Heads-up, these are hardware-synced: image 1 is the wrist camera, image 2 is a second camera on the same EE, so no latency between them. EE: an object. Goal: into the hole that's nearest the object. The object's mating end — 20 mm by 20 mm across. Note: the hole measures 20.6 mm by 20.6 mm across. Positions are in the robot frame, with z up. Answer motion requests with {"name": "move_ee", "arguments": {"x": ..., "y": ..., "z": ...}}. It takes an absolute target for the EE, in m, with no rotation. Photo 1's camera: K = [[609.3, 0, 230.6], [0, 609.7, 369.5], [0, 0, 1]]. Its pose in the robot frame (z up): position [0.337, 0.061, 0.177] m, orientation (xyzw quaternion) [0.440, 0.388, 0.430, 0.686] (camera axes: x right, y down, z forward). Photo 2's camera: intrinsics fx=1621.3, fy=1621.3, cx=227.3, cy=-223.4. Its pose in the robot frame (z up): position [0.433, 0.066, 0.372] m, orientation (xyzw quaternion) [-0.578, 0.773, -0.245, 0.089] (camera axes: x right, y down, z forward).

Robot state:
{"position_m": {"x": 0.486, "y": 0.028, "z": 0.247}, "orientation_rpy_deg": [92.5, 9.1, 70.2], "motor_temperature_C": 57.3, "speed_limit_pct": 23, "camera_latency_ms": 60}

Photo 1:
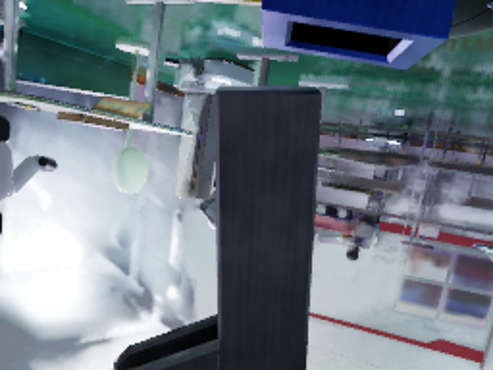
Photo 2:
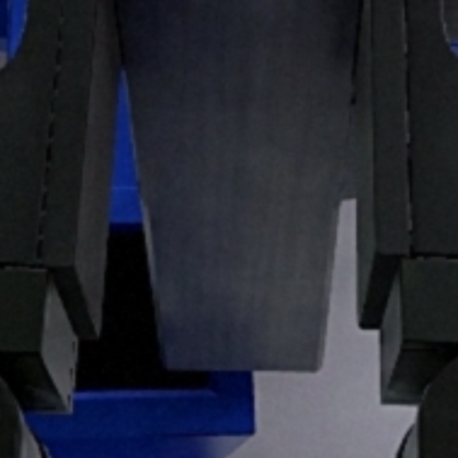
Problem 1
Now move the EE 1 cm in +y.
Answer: {"name": "move_ee", "arguments": {"x": 0.486, "y": 0.038, "z": 0.247}}
